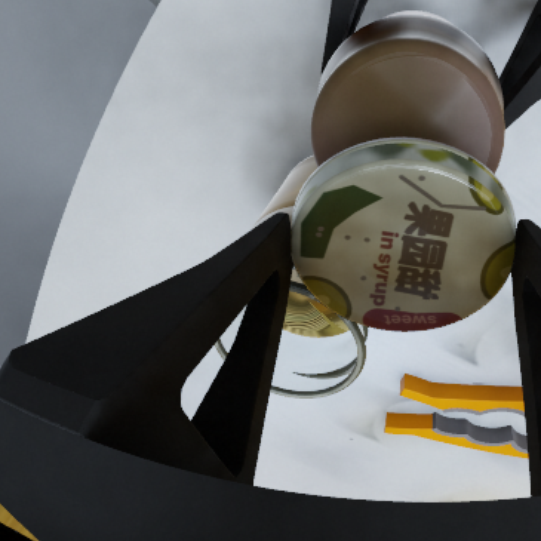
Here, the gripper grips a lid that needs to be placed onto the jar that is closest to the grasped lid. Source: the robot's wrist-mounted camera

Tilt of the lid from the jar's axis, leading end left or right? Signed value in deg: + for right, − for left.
-1

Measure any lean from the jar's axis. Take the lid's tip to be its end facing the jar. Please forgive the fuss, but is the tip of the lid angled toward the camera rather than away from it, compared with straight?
Yes

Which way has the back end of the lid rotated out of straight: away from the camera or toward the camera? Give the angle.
Away from the camera, 9°

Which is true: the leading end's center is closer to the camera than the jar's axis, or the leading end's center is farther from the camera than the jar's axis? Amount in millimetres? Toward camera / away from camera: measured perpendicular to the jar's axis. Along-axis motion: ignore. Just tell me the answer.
23 mm farther

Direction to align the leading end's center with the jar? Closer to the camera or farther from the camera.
closer

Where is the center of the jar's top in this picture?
(407, 142)

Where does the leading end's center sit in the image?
(403, 236)

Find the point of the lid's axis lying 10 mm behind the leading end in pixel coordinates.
(402, 261)

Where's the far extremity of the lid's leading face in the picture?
(396, 312)

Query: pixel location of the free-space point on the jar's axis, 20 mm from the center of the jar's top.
(404, 169)

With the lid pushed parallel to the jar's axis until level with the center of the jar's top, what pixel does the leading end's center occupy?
(404, 221)

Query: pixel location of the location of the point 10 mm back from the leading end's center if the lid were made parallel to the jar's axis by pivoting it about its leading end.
(402, 256)
